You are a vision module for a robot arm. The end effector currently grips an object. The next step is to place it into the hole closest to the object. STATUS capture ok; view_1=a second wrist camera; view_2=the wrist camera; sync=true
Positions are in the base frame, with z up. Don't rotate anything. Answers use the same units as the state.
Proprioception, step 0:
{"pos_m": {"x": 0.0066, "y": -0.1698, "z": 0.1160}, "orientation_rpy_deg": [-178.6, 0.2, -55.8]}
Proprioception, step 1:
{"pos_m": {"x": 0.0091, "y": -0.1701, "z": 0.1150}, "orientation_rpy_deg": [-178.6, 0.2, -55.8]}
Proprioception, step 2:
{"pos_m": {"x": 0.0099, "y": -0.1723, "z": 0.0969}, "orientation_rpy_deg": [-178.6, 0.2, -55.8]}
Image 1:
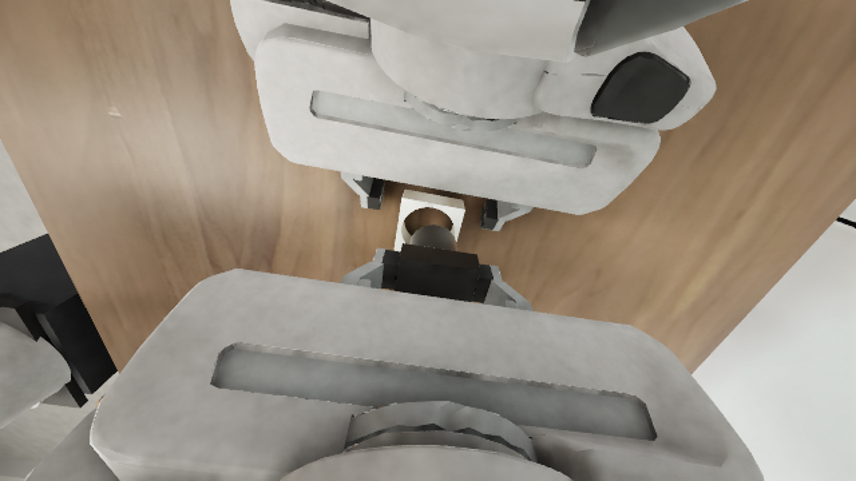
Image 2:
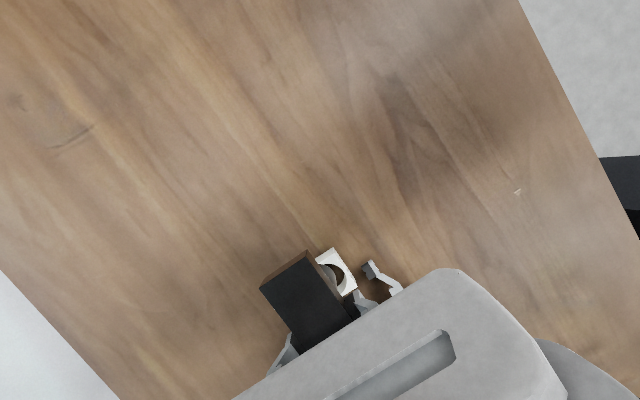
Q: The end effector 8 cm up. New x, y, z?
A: {"x": 0.0099, "y": -0.1723, "z": 0.1769}
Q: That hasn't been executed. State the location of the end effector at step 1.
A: {"x": 0.0091, "y": -0.1701, "z": 0.1150}
